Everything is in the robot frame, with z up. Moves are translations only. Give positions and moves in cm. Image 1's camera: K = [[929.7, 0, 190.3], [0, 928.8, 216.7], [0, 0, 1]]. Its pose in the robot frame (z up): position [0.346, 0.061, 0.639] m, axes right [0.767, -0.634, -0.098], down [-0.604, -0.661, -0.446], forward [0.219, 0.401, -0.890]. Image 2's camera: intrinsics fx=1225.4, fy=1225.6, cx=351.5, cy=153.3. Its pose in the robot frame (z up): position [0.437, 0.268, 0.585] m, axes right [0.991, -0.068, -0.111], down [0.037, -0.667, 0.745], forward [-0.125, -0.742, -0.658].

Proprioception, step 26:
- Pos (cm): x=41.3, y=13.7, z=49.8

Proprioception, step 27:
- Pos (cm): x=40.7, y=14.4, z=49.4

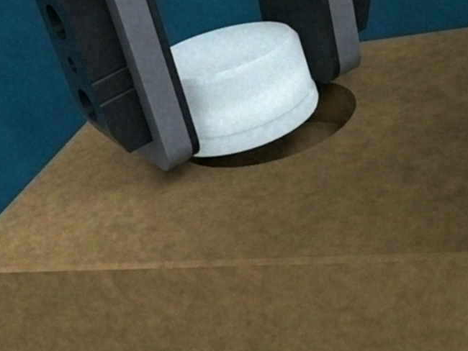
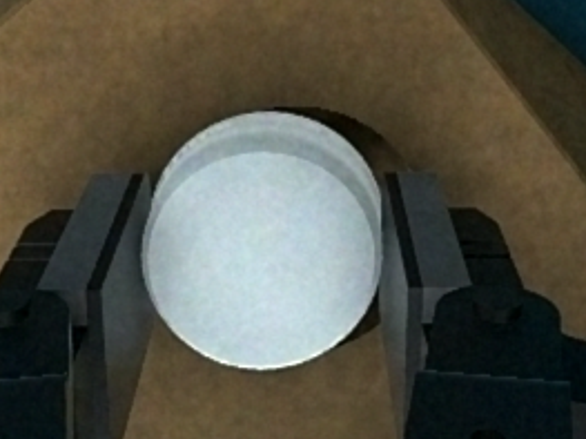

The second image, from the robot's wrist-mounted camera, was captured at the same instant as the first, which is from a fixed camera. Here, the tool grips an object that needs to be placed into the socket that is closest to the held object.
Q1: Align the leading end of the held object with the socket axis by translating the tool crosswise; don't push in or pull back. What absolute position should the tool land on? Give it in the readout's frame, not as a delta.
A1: x=41.1, y=14.2, z=49.5
